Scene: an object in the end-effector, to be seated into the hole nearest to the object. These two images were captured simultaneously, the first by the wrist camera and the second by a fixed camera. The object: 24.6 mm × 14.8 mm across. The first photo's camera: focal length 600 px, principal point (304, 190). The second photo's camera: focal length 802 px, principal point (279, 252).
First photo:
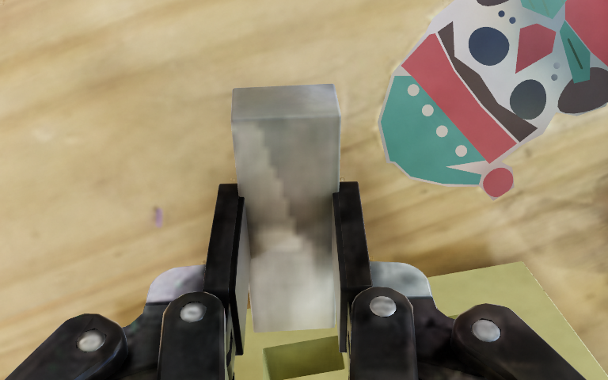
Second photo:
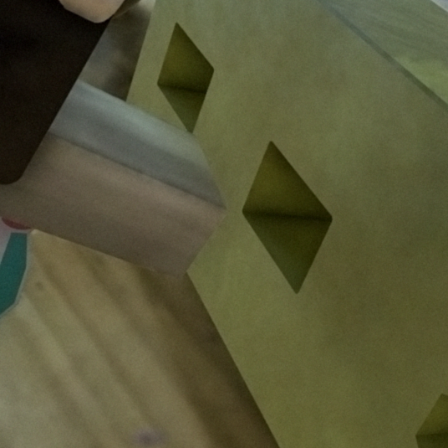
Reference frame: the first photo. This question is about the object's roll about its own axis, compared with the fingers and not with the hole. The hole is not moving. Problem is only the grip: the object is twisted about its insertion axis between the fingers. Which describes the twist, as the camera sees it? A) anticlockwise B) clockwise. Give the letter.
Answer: A
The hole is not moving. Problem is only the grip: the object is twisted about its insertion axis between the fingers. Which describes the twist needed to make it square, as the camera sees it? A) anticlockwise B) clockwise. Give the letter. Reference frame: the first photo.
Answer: B
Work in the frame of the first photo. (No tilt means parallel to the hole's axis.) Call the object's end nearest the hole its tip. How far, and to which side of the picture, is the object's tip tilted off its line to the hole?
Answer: 6° to the left
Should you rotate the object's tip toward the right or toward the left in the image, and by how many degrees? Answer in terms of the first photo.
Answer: Toward the right, 6°
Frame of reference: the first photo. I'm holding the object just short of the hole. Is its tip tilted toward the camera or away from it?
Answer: Away from the camera.
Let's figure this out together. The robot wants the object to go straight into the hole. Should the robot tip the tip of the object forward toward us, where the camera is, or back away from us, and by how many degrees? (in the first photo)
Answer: Forward toward us, 14 degrees.
